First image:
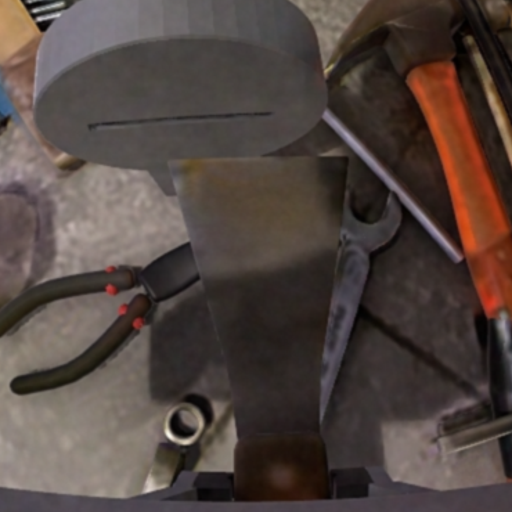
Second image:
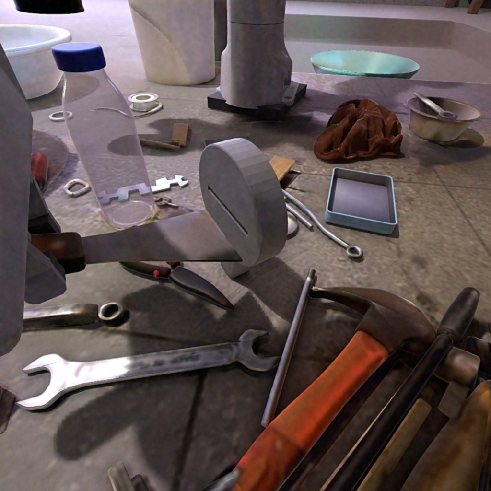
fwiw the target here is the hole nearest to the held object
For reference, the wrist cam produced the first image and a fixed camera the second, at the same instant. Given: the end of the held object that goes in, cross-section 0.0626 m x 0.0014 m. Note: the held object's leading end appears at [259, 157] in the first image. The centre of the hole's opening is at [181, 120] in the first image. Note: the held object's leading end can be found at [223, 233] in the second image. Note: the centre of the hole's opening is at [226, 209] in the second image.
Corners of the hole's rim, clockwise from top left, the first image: [86, 124], [275, 112], [273, 119], [89, 131]
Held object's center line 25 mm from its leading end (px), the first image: [264, 219]
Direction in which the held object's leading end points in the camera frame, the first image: [-0.04, -0.91, 0.42]
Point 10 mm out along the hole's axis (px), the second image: [215, 213]
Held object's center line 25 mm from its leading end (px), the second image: [192, 237]
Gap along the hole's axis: 17.5 mm
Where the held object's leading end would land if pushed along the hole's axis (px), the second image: [242, 225]
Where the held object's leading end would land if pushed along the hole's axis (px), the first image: [254, 111]
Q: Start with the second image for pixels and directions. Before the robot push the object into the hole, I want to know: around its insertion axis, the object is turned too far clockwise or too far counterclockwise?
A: Too far counterclockwise
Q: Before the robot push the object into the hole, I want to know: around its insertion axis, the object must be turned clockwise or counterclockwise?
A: Clockwise
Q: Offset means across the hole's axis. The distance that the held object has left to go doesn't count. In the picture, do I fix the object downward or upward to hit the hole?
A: Fix it upward in the picture.
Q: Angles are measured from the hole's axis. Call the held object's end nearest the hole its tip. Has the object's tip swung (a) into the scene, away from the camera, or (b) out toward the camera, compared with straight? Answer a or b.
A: a
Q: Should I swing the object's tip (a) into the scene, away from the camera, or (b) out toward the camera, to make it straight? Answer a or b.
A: b
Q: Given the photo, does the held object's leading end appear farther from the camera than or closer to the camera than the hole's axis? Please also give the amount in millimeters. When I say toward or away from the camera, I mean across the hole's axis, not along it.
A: 20.1 mm closer
